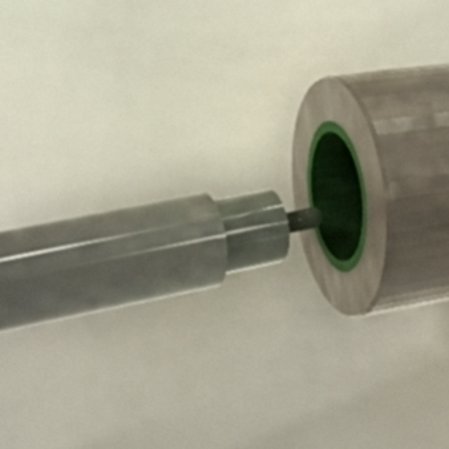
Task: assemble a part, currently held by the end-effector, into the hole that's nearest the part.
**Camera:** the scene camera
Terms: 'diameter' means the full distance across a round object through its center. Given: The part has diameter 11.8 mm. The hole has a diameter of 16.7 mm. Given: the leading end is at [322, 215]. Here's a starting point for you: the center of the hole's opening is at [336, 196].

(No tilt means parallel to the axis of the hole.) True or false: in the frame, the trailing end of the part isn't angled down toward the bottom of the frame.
False
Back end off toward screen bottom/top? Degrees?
Toward screen bottom, 3°
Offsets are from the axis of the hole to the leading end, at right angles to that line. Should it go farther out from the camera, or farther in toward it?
Farther in toward the camera, 3.4 mm.
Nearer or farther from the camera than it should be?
farther
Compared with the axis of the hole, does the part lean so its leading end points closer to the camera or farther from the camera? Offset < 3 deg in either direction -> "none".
none
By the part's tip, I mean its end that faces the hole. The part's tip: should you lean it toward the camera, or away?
toward
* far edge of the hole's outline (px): [312, 200]
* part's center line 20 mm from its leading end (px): [173, 246]
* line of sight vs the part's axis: 67 deg
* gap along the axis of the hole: 0.9 mm
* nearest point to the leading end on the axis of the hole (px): [329, 197]
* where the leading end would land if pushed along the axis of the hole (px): [328, 214]
